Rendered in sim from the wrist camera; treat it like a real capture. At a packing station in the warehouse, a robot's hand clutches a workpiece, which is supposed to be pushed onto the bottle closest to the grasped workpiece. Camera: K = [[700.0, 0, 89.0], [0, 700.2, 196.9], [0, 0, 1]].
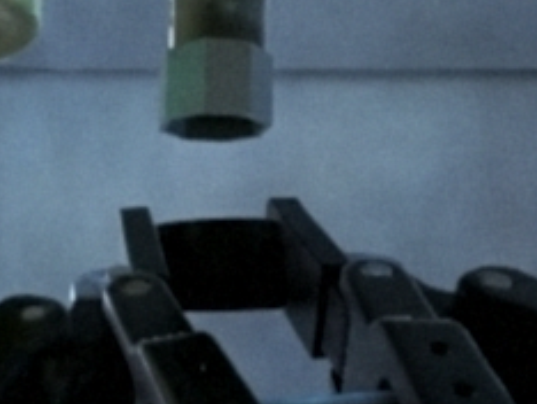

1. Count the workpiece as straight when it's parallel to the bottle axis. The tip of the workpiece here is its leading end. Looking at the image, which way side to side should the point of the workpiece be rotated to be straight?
Right

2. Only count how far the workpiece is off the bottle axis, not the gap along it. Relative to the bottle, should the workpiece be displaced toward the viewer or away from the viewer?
Toward the viewer

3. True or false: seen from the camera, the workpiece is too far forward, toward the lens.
False

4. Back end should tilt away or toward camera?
toward

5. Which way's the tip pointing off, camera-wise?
Toward the camera.
